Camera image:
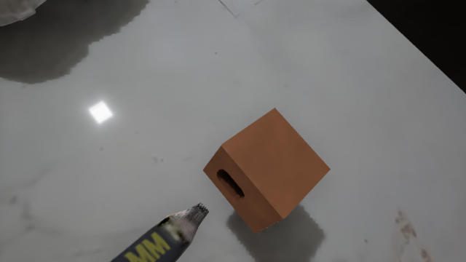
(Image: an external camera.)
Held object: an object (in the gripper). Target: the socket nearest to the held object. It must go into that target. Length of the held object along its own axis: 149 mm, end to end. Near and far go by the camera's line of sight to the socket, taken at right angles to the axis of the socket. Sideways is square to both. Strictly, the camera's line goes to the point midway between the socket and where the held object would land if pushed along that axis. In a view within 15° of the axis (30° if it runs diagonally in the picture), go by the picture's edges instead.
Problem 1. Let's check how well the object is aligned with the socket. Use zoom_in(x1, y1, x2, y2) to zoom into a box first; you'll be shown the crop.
zoom_in(130, 102, 290, 262)
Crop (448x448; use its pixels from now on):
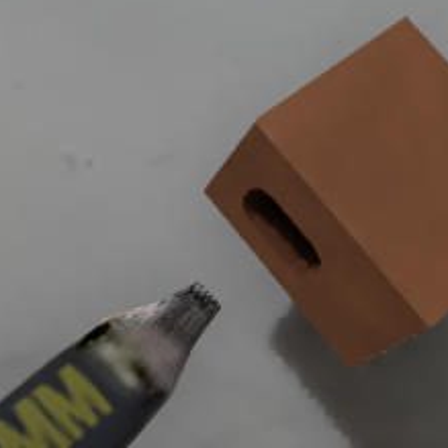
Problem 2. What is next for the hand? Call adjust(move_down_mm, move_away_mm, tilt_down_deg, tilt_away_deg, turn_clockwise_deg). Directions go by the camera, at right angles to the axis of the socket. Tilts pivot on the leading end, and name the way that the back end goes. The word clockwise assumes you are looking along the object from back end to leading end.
adjust(-0.3, 0.2, -1, -2, 0)
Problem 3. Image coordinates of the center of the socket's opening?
[280, 233]
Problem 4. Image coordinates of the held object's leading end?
[209, 294]
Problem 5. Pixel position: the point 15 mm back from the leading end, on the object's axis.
[118, 372]
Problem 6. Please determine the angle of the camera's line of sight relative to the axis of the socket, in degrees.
60
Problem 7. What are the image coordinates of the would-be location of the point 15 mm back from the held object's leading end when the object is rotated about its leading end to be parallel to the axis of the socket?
[117, 369]
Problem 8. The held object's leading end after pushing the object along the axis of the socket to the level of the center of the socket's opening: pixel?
[282, 234]
